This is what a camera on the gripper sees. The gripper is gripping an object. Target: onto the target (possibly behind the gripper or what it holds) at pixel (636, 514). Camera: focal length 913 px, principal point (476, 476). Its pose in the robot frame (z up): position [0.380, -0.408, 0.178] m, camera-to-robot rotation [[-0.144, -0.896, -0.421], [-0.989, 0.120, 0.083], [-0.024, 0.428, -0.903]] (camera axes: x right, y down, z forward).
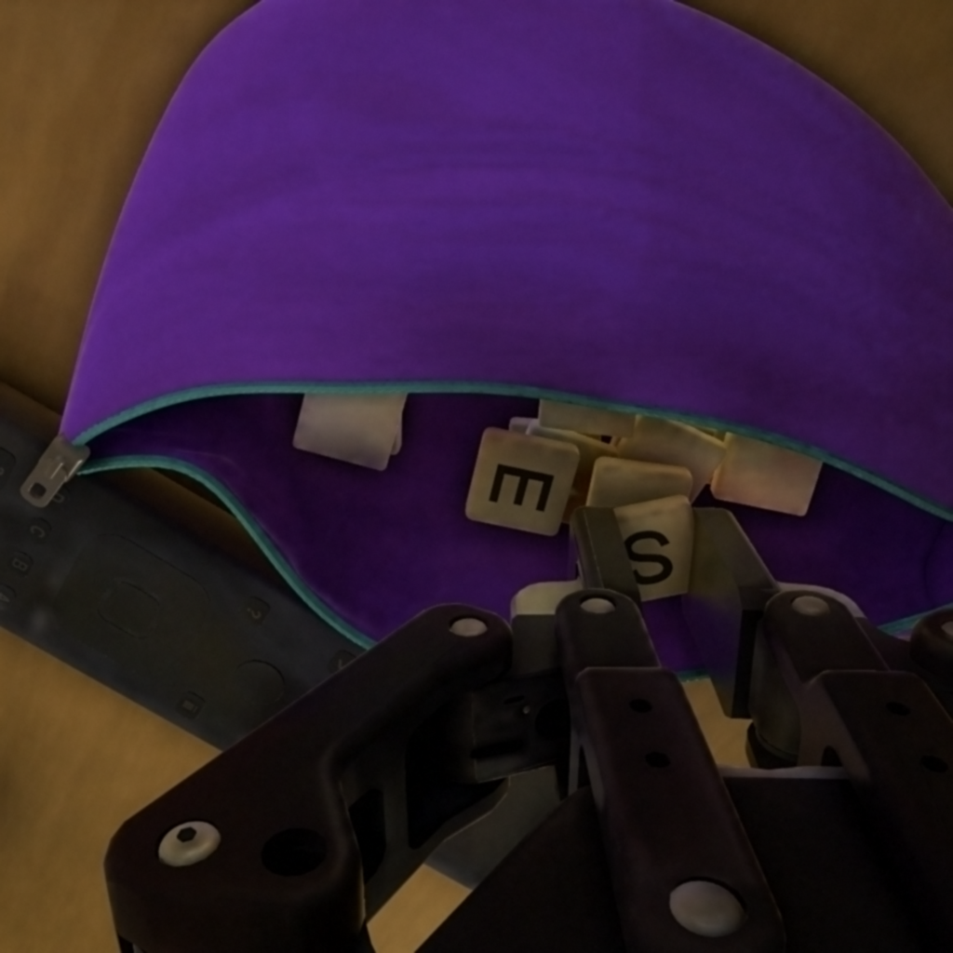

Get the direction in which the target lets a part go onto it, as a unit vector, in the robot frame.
[0.00, 0.00, -1.00]
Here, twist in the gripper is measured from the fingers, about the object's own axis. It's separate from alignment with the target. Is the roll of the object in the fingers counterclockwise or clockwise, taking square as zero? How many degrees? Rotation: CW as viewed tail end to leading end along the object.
14.1° counterclockwise
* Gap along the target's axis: 6.8 mm
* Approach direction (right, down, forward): [0.02, -0.43, 0.90]
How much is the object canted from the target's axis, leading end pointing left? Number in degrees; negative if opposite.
+1.0
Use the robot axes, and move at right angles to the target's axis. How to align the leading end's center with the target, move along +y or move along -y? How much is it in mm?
0.3 mm +y
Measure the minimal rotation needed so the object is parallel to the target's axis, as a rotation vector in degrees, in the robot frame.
[-1, -1, 0]
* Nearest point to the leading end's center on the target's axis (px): (641, 531)
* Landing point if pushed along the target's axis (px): (639, 528)
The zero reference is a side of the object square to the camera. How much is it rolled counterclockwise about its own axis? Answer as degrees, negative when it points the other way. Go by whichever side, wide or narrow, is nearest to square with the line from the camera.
-6.5
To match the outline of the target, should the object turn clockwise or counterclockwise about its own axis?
Clockwise
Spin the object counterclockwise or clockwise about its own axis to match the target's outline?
Clockwise
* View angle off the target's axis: 28.9°
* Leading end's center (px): (644, 546)
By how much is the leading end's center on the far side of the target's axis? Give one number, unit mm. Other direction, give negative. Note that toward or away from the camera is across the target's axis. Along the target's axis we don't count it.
+3.2
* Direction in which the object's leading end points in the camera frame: [0.01, -0.40, 0.91]
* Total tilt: 1.6°
